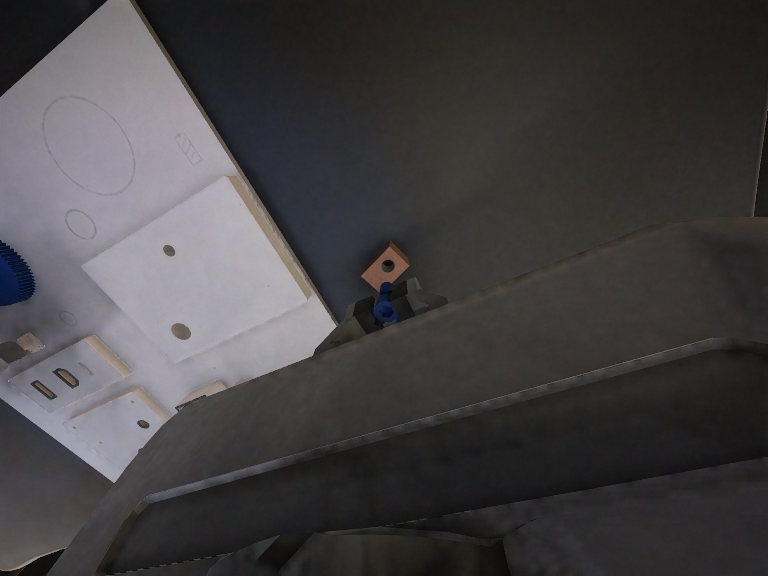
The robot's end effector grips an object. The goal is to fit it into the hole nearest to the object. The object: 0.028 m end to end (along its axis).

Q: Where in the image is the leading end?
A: [386, 287]
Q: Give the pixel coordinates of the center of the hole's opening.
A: [387, 266]
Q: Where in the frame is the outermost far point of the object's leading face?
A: [386, 293]
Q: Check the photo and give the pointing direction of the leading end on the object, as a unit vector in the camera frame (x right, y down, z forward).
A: [0.04, -0.46, 0.89]
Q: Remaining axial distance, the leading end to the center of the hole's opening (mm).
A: Can't tell exactly at this size: probably 29 to 49 mm. A closer look would help.
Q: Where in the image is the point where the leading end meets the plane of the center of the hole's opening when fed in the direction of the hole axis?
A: [387, 270]
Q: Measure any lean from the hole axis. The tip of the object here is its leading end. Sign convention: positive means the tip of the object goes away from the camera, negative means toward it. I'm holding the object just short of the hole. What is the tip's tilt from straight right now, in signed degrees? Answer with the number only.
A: -6
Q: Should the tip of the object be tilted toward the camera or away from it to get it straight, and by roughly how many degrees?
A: Away from the camera, 6°
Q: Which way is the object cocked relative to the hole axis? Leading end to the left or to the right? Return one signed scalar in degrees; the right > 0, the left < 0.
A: 0
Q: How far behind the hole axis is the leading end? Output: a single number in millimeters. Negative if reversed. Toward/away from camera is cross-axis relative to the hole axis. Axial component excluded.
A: 3.3
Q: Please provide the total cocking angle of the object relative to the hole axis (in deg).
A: 6
